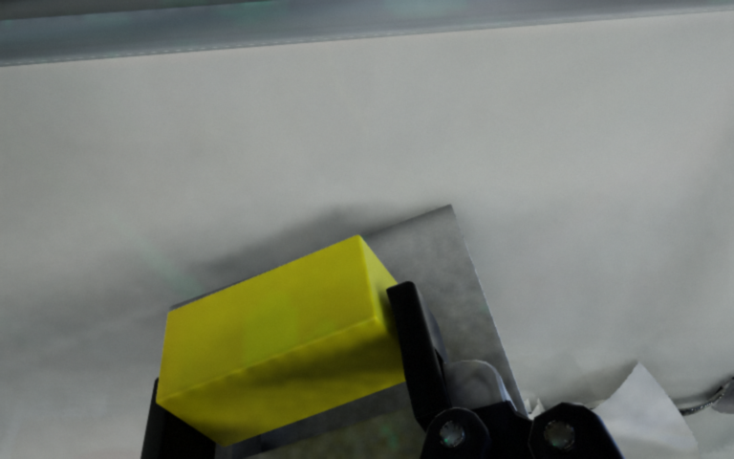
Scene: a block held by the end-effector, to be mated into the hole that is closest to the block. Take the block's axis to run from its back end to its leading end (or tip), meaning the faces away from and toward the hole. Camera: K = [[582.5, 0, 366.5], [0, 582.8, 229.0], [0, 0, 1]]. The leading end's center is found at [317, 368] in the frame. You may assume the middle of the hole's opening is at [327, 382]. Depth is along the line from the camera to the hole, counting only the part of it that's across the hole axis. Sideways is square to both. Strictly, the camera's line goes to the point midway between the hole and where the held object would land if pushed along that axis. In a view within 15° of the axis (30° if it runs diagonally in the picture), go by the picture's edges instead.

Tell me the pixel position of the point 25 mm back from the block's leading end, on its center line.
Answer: [273, 320]

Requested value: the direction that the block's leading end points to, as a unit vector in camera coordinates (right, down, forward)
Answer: [0.39, 0.65, 0.65]

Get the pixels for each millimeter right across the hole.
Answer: 3.5

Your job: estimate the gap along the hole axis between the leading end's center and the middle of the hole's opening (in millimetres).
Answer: 7.9 mm

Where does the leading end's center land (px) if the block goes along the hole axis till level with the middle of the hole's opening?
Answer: [328, 381]

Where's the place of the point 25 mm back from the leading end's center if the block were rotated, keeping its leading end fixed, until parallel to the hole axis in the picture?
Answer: [277, 321]

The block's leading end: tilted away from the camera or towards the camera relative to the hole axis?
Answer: towards

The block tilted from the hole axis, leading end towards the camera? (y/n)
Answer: yes

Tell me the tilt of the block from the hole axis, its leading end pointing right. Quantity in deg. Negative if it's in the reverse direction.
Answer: 1.3

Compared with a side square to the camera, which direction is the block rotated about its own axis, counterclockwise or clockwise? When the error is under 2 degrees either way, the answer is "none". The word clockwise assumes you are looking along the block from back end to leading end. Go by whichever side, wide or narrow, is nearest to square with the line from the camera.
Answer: clockwise
